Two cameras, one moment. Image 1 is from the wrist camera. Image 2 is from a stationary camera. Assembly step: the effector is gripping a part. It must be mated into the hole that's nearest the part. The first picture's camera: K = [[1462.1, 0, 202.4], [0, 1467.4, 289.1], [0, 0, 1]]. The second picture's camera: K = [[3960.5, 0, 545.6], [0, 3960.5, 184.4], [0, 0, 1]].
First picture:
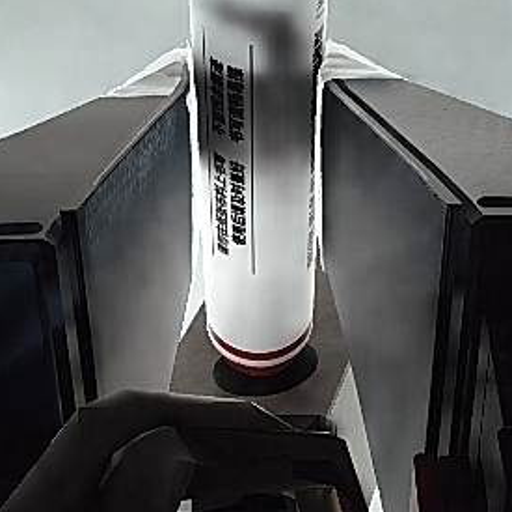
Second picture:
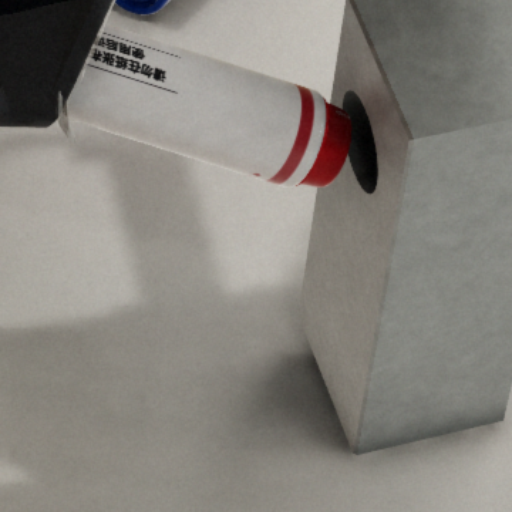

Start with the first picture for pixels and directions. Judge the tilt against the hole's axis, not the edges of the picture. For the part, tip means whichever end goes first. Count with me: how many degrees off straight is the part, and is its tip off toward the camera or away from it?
28 degrees, away from the camera.

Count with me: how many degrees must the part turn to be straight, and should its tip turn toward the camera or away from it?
28 degrees, toward the camera.

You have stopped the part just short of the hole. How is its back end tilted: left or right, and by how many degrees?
Right, 5°

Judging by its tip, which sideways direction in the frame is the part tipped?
Left
